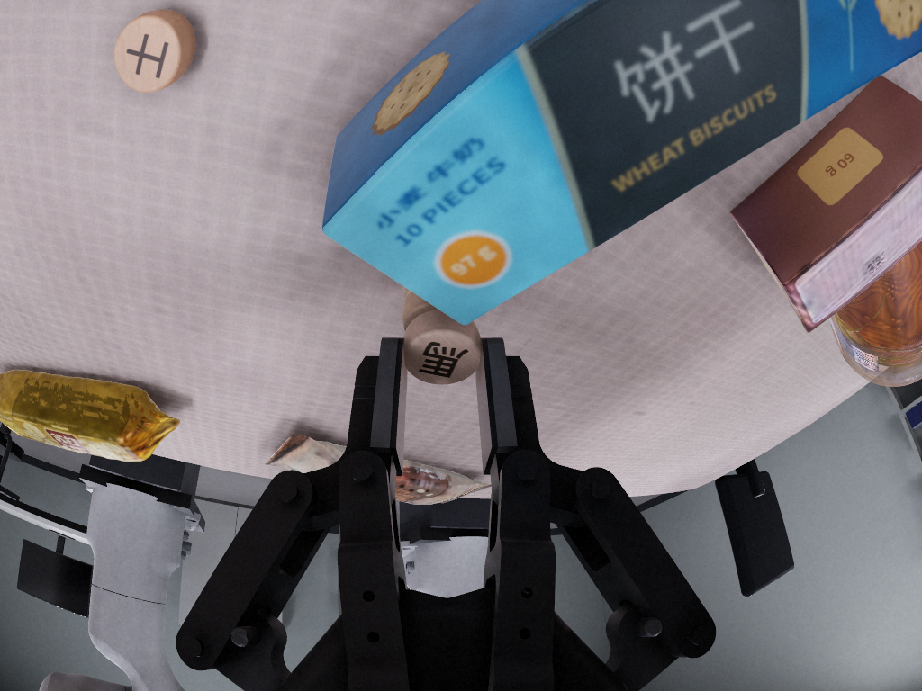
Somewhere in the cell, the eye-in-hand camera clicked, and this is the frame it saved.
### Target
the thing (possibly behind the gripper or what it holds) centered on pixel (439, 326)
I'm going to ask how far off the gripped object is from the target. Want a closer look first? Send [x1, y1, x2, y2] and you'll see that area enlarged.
[360, 250, 520, 410]
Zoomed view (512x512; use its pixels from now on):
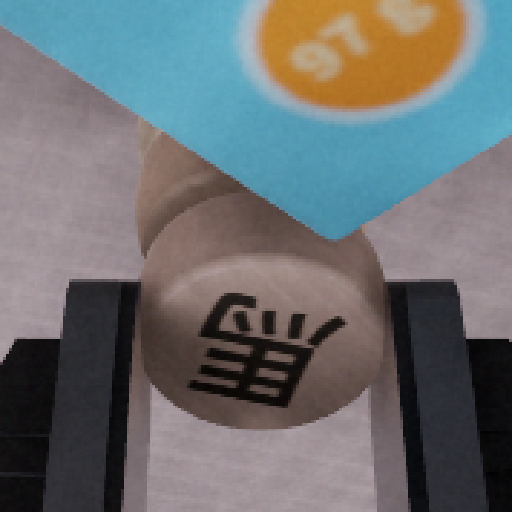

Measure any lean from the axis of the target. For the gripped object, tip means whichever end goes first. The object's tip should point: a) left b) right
a

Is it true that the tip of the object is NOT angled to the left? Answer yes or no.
yes

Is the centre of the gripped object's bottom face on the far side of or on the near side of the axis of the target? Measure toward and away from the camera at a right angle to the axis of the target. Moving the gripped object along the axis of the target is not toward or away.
near side

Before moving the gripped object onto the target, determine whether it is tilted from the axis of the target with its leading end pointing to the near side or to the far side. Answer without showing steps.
far side

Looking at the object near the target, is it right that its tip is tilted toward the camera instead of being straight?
No
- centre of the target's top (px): [253, 245]
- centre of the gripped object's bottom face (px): [261, 278]
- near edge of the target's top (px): [248, 167]
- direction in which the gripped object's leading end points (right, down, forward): [-0.05, -0.69, 0.72]
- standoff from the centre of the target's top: 6.5 mm
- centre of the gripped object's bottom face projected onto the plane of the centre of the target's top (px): [258, 229]
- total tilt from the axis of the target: 9 deg
